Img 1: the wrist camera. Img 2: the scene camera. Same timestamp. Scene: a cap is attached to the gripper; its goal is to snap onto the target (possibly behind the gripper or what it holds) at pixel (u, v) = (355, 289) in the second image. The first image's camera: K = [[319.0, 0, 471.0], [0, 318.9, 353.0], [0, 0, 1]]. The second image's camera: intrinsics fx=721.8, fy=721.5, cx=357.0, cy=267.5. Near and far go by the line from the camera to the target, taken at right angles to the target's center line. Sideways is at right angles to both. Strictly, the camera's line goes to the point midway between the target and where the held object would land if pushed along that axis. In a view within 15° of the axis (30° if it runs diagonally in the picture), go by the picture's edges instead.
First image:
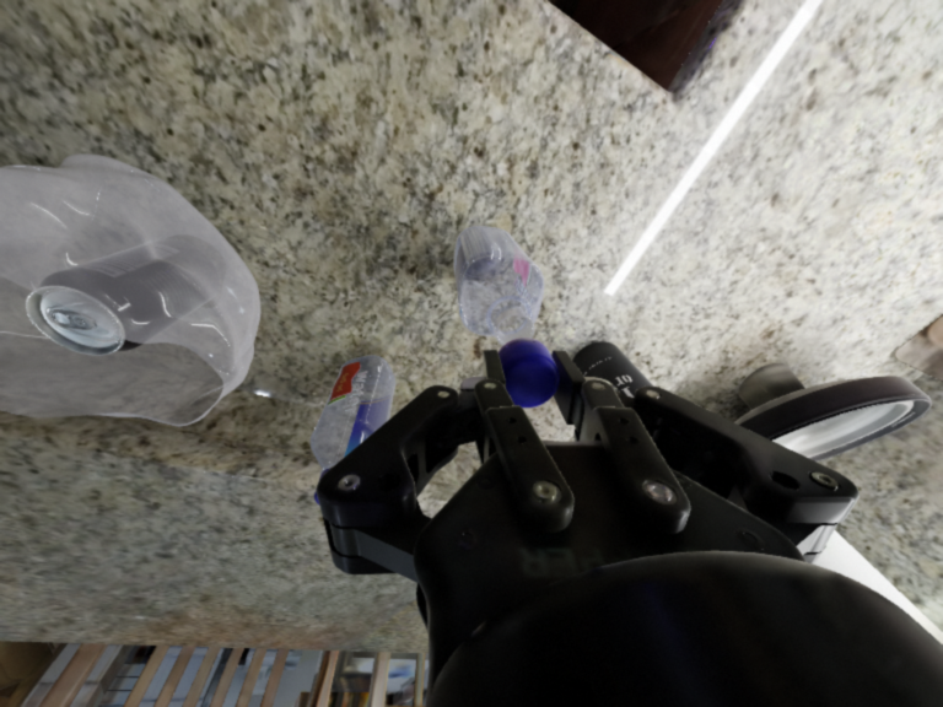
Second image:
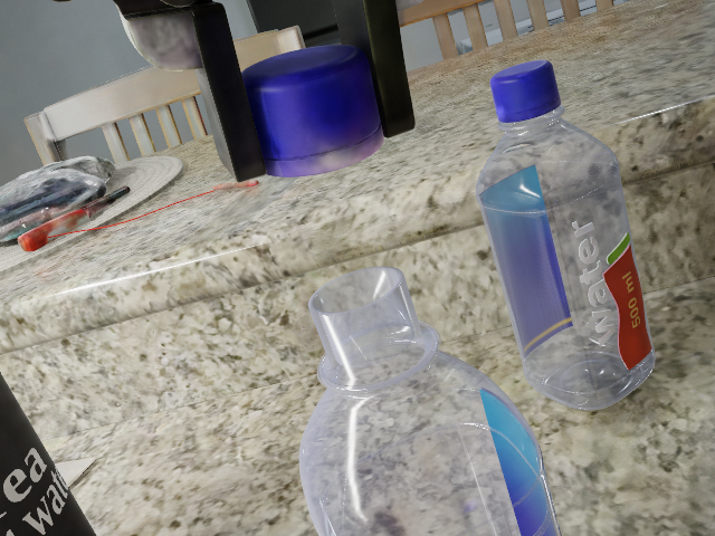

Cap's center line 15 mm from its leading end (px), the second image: (305, 88)
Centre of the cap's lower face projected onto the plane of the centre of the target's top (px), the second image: (365, 283)
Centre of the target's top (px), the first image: (514, 331)
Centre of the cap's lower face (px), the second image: (319, 151)
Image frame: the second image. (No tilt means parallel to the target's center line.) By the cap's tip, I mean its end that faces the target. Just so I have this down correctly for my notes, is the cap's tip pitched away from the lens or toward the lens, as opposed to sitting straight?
Away
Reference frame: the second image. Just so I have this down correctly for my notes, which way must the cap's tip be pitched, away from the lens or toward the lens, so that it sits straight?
Toward
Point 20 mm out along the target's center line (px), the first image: (521, 347)
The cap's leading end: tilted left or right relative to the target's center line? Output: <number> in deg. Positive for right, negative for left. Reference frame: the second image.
-6
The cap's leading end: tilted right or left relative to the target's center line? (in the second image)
Left
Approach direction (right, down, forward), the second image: [0.31, 0.88, 0.36]
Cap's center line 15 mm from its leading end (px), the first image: (527, 377)
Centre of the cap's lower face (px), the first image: (522, 364)
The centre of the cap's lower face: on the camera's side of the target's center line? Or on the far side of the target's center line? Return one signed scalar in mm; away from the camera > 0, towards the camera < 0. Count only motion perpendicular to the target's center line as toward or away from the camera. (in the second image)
1.7
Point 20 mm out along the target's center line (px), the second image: (329, 217)
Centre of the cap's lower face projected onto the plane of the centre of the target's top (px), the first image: (509, 332)
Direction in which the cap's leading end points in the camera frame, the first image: [-0.01, -0.41, 0.91]
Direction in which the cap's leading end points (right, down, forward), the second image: [0.19, 0.86, 0.47]
